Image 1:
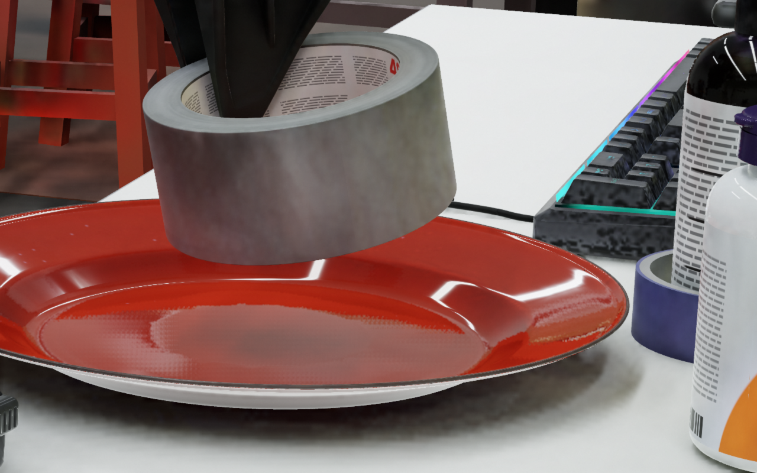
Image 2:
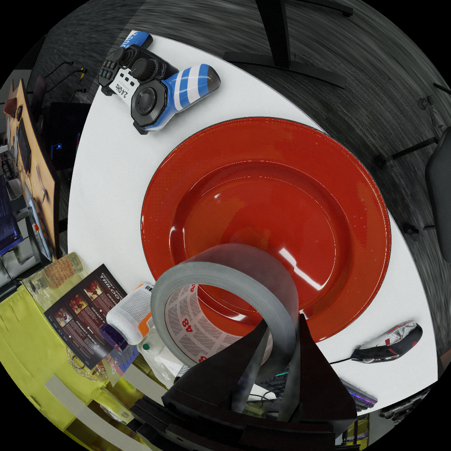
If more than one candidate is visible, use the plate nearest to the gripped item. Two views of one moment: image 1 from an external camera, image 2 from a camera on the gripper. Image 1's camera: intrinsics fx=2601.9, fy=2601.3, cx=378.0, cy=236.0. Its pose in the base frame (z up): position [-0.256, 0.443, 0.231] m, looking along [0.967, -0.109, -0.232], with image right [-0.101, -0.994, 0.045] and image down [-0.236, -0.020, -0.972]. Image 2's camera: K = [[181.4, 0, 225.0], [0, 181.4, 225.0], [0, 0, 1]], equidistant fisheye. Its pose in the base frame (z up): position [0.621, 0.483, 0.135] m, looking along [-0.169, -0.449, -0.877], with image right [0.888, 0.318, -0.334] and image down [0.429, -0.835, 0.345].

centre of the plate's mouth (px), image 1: (262, 279)
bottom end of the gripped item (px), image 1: (311, 207)
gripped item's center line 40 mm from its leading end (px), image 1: (293, 100)
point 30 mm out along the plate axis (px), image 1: (265, 196)
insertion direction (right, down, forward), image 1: [-0.05, 0.97, 0.23]
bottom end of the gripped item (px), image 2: (236, 302)
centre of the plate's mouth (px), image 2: (251, 272)
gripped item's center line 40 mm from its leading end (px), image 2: (217, 330)
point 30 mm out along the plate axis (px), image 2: (243, 293)
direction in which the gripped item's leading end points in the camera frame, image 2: [0.36, -0.11, 0.92]
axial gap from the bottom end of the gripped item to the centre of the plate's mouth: 26.5 mm
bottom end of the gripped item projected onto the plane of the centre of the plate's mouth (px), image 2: (244, 283)
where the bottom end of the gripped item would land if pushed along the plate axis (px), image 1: (308, 280)

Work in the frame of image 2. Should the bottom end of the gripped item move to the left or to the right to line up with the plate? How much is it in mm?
right, 2.1 mm

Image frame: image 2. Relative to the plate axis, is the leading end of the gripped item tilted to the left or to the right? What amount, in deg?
right, 5.5°

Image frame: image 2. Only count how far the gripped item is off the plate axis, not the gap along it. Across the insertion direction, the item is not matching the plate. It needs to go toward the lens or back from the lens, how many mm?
Toward the lens, 16.0 mm.

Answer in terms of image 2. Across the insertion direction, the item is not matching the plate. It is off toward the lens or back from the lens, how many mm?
Back from the lens, 16.0 mm.

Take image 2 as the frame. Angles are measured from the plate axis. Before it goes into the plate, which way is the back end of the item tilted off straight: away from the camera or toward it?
The back end is tilted 12.5° toward the camera.

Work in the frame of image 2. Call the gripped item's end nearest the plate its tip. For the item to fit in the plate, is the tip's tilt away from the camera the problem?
Yes

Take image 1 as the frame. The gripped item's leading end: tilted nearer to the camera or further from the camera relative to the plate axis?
further

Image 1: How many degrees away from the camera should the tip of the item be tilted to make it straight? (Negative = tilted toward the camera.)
-7.8°
